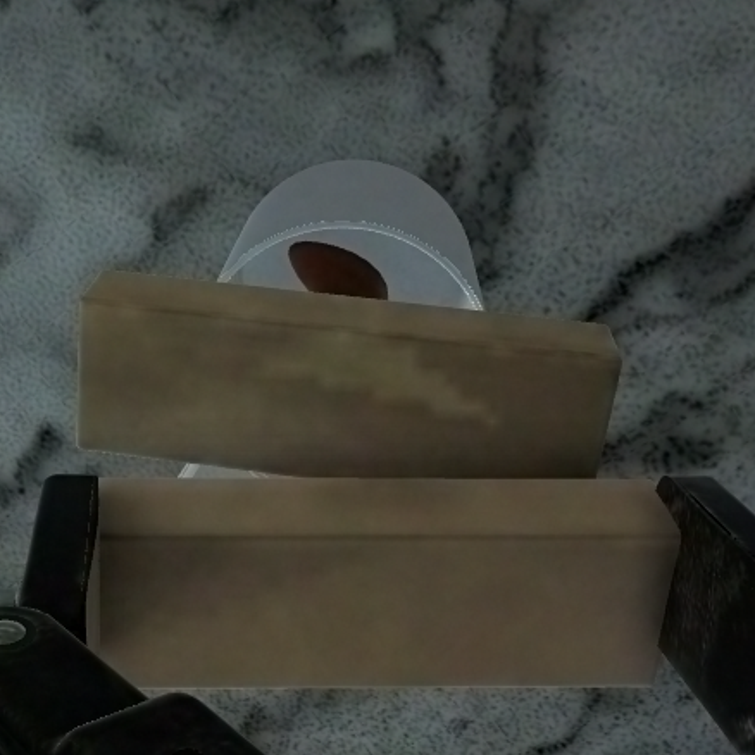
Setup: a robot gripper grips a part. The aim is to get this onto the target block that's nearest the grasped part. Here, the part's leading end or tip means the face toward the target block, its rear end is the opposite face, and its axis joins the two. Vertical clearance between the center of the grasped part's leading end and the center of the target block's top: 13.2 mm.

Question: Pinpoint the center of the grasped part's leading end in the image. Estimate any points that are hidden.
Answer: (364, 552)
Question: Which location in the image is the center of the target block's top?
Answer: (334, 407)
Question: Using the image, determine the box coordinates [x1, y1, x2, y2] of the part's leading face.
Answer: [87, 475, 652, 625]
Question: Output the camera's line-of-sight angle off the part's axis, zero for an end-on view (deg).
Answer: 35 degrees
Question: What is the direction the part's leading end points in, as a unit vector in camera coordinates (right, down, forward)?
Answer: [-0.04, -0.46, 0.89]
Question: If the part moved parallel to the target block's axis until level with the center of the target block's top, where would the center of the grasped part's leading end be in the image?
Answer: (367, 507)
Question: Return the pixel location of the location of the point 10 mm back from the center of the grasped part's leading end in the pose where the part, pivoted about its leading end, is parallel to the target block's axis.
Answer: (362, 591)
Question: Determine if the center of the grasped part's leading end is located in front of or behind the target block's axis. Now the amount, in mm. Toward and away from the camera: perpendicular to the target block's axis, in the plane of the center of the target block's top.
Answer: behind, 15 mm
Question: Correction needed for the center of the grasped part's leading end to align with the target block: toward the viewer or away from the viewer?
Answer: toward
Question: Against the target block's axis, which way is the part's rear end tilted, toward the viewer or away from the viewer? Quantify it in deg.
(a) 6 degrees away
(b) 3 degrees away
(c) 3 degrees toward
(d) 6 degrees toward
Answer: b
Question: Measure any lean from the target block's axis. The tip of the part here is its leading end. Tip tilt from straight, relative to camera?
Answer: 3° toward the camera.
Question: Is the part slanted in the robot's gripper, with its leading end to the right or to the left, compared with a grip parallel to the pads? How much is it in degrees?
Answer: 0 degrees
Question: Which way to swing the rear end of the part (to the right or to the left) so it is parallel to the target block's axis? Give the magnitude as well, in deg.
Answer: left, 11 degrees
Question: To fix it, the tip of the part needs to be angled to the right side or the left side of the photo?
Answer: It needs to be angled to the right side.
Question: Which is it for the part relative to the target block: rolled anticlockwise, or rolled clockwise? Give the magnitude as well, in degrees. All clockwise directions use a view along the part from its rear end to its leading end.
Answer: anticlockwise, 2 degrees
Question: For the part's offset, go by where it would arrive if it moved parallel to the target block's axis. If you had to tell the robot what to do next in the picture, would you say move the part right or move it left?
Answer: I'd say move it left.
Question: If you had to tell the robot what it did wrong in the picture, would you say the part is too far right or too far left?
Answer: I'd say it's too far right.
